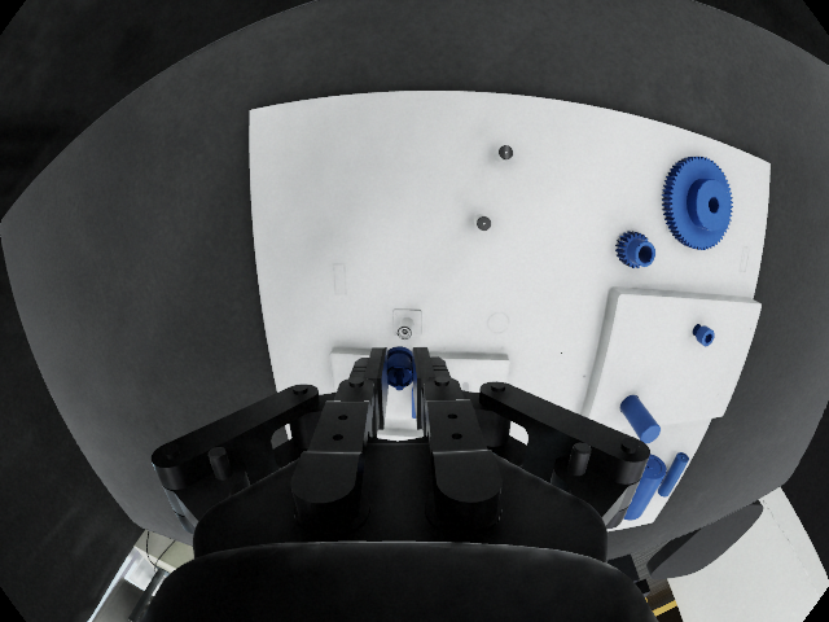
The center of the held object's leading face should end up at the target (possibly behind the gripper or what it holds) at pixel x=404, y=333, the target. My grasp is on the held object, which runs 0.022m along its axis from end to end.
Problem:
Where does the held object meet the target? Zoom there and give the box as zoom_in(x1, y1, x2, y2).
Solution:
zoom_in(340, 290, 470, 420)
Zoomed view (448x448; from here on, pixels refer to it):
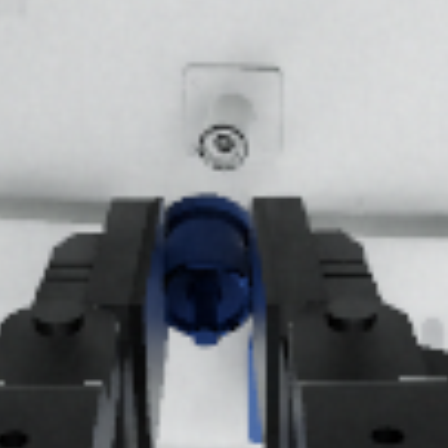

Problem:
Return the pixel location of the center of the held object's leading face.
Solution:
(205, 234)

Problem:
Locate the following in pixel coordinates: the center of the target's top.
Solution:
(222, 148)

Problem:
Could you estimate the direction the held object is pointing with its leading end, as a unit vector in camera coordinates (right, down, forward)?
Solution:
[-0.03, -0.47, 0.88]

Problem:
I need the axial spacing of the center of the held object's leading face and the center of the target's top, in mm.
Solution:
36.0

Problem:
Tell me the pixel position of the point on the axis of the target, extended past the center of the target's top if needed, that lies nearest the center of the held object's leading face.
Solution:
(194, 251)

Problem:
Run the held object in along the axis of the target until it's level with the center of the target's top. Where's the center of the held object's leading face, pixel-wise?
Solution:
(231, 133)

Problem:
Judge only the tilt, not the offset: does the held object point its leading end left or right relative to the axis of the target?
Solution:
Left

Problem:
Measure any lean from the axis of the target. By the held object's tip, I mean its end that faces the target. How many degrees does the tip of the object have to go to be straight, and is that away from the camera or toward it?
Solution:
6.2°, away from the camera

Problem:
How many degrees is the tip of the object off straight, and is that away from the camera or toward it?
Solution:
6.2°, toward the camera

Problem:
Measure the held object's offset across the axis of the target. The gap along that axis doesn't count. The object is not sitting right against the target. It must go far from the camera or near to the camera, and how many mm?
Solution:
Far from the camera, by 3.2 mm.

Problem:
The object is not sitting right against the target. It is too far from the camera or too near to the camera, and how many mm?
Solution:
Too near to the camera, by 3.2 mm.

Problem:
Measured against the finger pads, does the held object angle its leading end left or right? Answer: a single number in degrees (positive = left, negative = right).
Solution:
-0.1
